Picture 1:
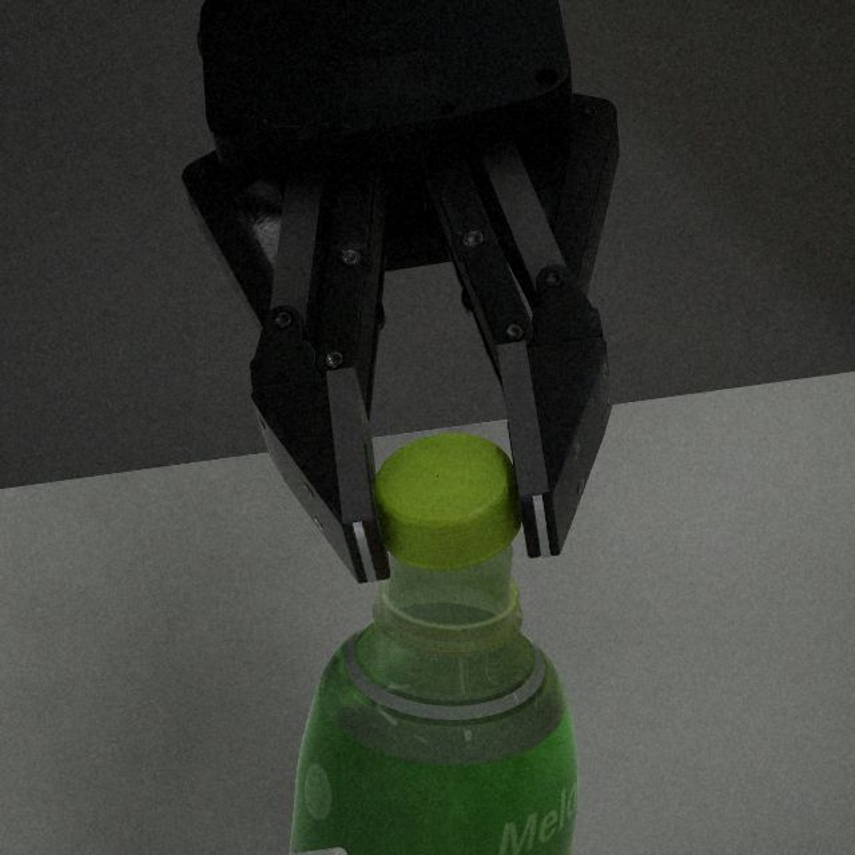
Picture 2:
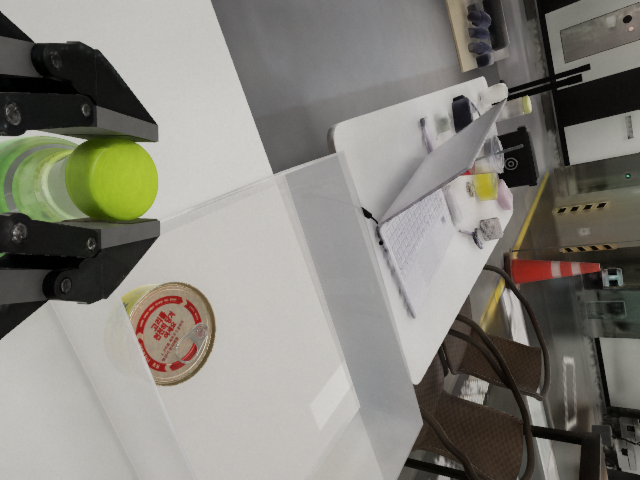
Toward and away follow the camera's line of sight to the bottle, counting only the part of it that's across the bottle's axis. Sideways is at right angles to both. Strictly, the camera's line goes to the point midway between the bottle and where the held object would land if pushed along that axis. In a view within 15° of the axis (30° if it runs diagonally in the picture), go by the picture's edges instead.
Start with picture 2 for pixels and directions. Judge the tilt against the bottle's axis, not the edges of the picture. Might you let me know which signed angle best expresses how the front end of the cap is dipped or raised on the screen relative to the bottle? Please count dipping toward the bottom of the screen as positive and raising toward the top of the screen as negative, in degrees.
-15°

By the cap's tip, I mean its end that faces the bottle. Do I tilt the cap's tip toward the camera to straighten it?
No.

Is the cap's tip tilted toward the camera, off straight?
Yes.

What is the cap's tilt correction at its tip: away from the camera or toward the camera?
The tip needs 6° away from the camera.
